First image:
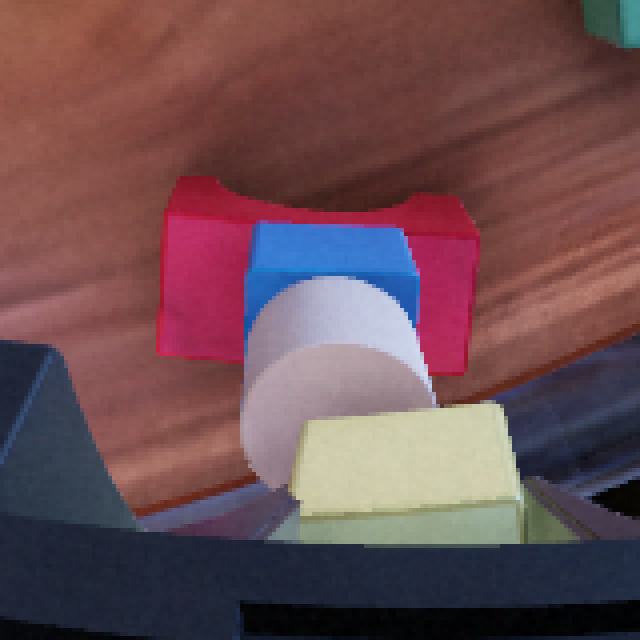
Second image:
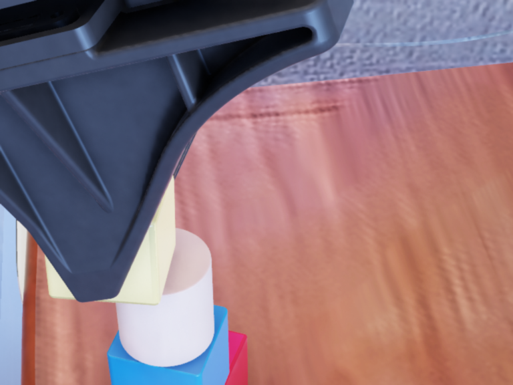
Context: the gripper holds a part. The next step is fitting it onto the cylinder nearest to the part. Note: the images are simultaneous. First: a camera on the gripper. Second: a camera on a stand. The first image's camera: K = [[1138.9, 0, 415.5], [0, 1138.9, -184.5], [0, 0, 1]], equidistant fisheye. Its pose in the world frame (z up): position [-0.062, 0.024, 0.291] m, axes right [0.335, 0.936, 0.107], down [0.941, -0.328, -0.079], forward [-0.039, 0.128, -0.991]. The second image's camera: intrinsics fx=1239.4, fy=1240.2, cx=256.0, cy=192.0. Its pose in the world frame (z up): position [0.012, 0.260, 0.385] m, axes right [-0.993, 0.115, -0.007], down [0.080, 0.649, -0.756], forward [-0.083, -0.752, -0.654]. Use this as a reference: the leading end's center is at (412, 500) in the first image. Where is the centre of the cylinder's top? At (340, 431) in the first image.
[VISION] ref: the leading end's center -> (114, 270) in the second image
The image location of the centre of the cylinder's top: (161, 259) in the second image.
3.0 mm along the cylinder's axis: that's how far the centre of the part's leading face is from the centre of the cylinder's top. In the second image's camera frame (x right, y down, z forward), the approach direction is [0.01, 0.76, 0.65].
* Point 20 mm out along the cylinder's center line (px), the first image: (347, 497)
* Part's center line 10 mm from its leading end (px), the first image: (412, 535)
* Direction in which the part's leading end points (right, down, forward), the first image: [0.00, 0.07, 1.00]
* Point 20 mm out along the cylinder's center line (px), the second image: (157, 207)
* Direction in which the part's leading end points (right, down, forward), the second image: [-0.01, 0.82, 0.57]
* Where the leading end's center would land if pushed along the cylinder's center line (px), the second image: (115, 278)
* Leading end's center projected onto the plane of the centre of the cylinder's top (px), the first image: (410, 490)
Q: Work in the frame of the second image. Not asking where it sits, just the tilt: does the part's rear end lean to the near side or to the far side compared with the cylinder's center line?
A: Far side
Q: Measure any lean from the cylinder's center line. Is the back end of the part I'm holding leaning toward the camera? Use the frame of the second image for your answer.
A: No.
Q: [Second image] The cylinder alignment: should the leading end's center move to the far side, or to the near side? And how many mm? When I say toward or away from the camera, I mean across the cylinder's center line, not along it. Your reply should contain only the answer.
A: 5.5 mm to the far side
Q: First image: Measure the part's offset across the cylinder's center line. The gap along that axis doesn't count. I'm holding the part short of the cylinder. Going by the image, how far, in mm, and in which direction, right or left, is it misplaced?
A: 8.5 mm, right
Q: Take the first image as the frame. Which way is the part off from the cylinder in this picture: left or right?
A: right
